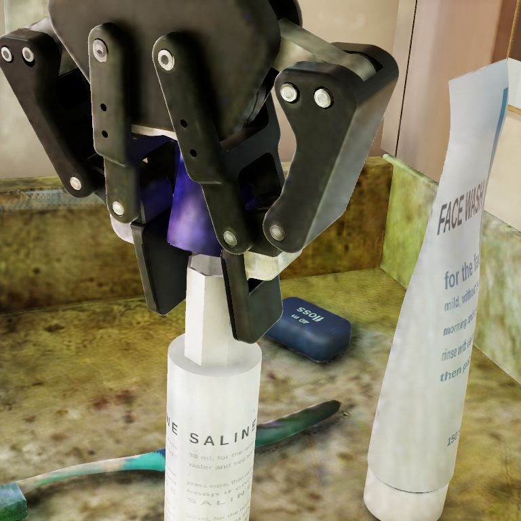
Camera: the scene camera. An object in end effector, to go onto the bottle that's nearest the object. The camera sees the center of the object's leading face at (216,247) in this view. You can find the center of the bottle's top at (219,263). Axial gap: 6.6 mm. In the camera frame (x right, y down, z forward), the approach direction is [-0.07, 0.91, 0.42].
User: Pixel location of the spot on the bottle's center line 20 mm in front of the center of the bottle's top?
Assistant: (221,210)

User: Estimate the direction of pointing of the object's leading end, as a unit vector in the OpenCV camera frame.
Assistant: [-0.17, 0.97, 0.18]

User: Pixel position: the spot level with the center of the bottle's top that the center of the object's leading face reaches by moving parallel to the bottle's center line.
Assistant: (215,265)

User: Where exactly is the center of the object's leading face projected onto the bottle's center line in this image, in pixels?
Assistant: (220,245)

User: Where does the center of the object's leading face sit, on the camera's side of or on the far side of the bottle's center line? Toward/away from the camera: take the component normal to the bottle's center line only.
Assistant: Camera's side

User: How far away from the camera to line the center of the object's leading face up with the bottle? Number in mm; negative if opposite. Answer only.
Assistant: +2

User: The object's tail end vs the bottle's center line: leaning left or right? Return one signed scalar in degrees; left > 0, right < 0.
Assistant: -6

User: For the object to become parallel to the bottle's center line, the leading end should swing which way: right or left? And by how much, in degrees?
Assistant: Right, 6°

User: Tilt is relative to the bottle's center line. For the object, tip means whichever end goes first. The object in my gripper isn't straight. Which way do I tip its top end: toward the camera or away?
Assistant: Toward the camera.
